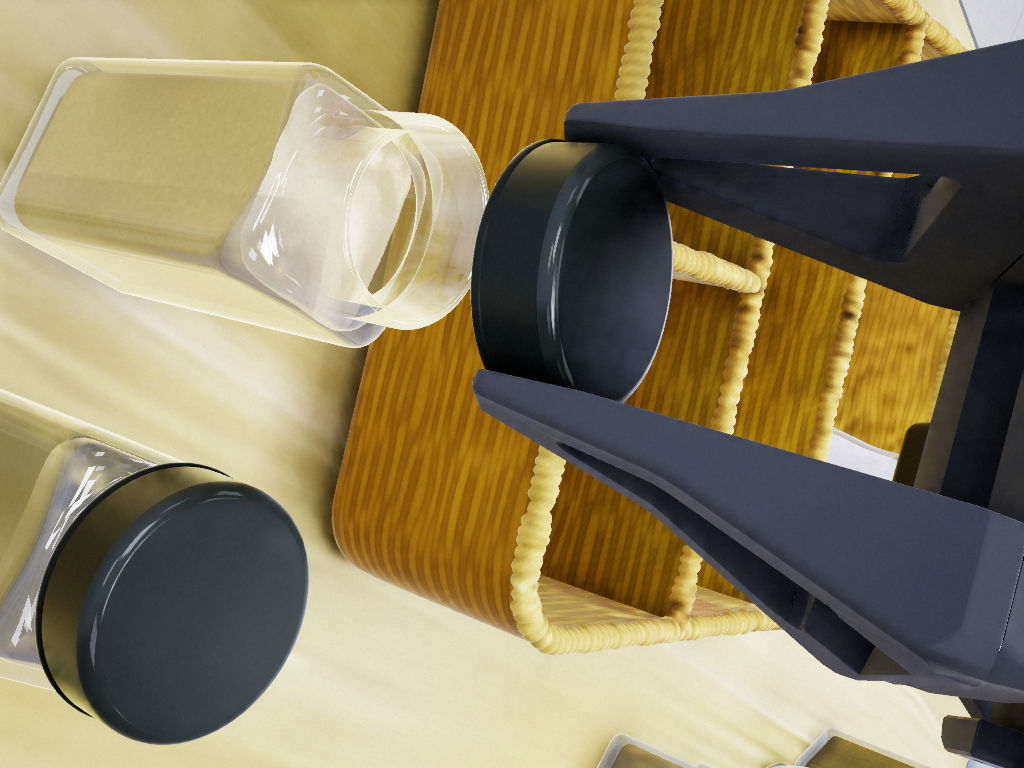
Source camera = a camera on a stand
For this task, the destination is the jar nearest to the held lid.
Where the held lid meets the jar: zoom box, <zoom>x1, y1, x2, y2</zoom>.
<zoom>200, 30, 720, 550</zoom>
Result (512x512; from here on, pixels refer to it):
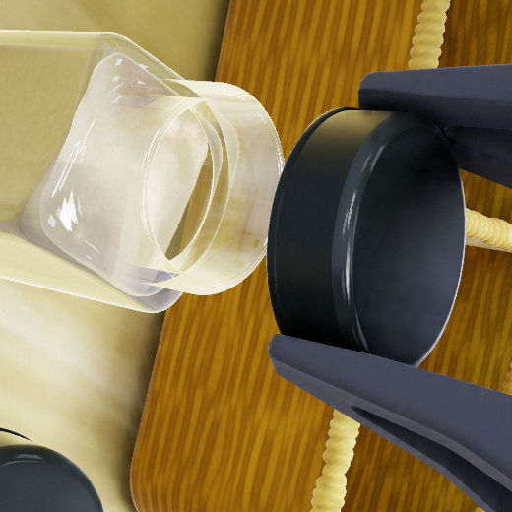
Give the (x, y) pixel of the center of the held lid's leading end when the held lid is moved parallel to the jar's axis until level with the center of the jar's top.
(224, 221)
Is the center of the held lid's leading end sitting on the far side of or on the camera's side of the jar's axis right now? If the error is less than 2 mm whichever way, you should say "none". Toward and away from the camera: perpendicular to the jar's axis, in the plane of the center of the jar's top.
Far side
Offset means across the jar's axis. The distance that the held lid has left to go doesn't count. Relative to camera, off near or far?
Far
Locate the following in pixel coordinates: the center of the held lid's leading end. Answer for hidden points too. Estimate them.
(339, 241)
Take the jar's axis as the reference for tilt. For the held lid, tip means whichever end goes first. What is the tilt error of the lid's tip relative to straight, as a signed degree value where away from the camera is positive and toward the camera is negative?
-8.2°
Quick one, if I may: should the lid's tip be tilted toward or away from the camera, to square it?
Away
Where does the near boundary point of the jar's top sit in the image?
(138, 177)
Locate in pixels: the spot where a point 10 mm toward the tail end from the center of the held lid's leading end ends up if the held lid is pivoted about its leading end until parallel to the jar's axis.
(387, 249)
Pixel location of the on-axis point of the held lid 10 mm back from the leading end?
(392, 246)
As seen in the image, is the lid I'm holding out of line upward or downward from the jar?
downward
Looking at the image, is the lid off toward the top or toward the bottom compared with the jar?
It's off toward the bottom of the image.
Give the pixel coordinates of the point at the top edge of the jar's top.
(234, 84)
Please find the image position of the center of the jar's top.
(218, 191)
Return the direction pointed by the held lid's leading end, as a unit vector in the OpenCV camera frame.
[-0.84, -0.13, 0.52]
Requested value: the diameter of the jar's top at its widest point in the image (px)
213 px
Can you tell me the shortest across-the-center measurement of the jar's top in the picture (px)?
149 px
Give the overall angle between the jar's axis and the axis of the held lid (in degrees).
8.9°
